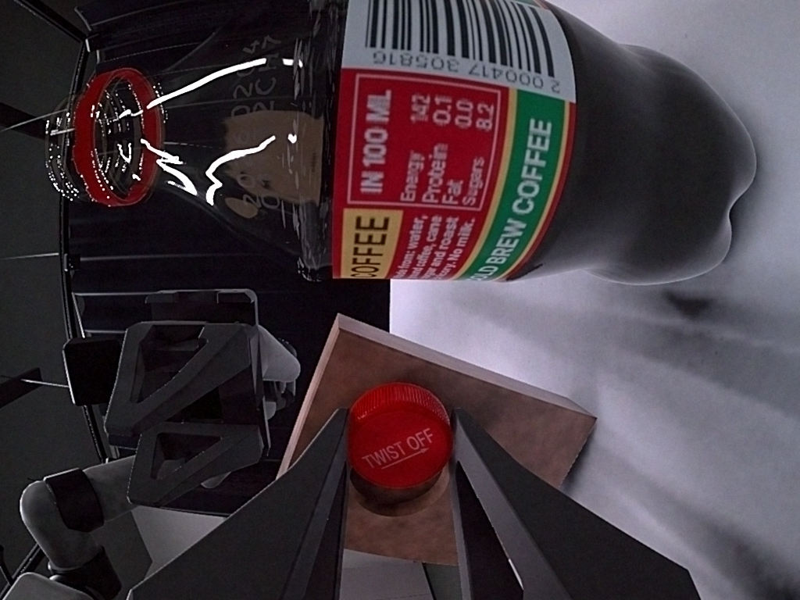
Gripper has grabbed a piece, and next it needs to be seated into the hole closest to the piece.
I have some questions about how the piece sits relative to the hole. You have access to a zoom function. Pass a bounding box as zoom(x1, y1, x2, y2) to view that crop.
zoom(200, 220, 560, 580)
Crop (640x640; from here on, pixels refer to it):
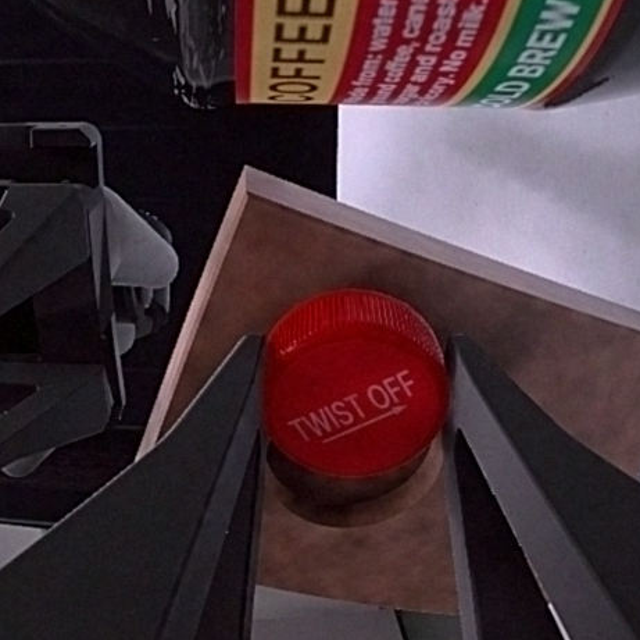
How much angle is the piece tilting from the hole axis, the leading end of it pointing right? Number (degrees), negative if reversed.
8
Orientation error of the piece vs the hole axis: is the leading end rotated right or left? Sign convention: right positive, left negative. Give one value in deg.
8
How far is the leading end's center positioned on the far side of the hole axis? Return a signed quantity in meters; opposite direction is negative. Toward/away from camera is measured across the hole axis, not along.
-0.0229
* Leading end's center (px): (351, 368)
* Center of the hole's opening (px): (356, 462)
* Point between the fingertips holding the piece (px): (355, 362)
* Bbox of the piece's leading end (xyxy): [262, 288, 439, 437]
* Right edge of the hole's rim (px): (442, 434)
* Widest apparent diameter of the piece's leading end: 178 px
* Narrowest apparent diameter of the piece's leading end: 149 px
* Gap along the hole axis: 0.0047 m
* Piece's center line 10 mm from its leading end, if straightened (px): (362, 397)
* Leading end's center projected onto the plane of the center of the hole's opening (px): (347, 355)
